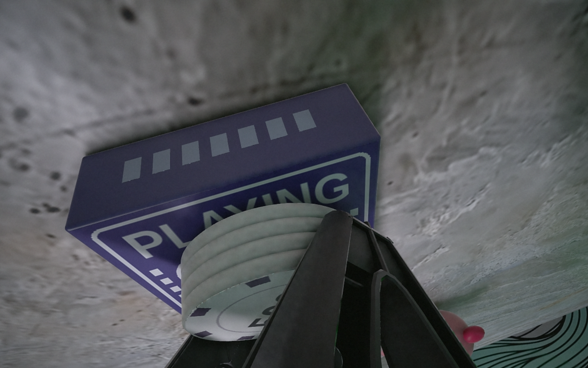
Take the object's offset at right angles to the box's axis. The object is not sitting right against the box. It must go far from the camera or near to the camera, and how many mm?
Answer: Far from the camera, by 21.1 mm.
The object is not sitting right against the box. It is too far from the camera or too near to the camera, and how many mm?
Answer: Too near to the camera, by 21.1 mm.
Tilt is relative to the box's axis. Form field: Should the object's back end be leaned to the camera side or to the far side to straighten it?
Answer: The back end should be leaned 3° to the camera side.
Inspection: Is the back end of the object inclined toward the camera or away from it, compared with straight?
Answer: The back end is inclined 3° away from the camera.
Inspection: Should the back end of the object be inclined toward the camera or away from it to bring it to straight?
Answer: The back end should be inclined 3° toward the camera.
